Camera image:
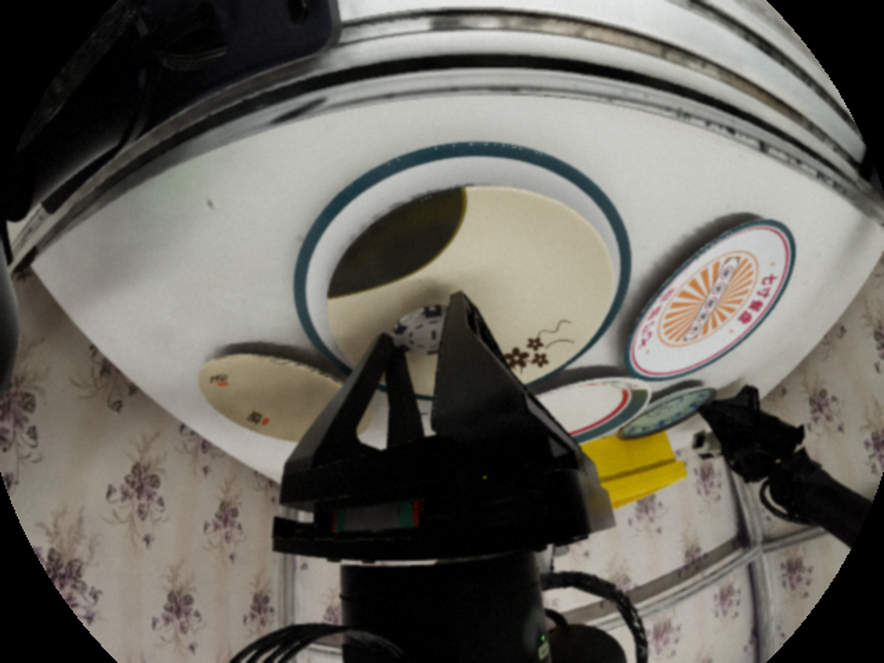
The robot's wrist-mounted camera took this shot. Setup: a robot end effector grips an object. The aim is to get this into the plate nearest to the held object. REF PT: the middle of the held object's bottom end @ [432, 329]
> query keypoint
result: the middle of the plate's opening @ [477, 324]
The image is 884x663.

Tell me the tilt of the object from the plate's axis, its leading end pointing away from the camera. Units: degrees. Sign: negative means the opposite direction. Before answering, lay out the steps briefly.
If it were straight, the object would be seen about 49° from end-on
It's seen about 58° from end-on
Its back end leans 58 - 49 = 9° further from the camera, so its leading end points nearer to the camera
Answer: -9
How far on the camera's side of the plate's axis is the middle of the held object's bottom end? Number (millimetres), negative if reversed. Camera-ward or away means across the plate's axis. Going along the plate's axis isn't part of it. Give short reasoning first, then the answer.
Leading end at [432, 329], plate at [477, 324]
Gap along the axis ≈ 9.2 mm
Pushed straight in, it lands at [431, 315]
Its miss has a component of 15.1 px nearer to the camera
Scale that way ≈ 1.31 px/mm
Offset = 15.1 / 1.31 = 11.5 mm
Answer: 11.5
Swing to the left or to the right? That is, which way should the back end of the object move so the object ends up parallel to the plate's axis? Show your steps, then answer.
Leading end at [432, 329]
10 mm back along its center line: [436, 347]
If it were straight, that would be at [433, 346]
The difference has a component of 2.1 px to the right
At about 2.17 px/mm, that's 2.1 / 2.17 = 1.0 mm
Its back end leans asin(1.0 / 10) = 6° that way, so its leading end points to the left
Answer: left
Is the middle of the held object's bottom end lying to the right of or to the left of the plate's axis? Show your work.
Leading end at [432, 329], plate at [477, 324]
Gap along the axis ≈ 9.2 mm
Pushed straight in, it lands at [431, 315]
Its miss has a component of 43.8 px to the left
Scale that way ≈ 1.97 px/mm
Offset = 43.8 / 1.97 = 22.2 mm
Answer: left
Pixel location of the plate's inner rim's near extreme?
[468, 193]
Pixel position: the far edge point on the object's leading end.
[436, 348]
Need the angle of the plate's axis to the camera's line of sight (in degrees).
50°
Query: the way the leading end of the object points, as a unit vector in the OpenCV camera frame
[-0.18, -0.84, 0.51]
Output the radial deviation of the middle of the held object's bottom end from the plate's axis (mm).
25.0 mm
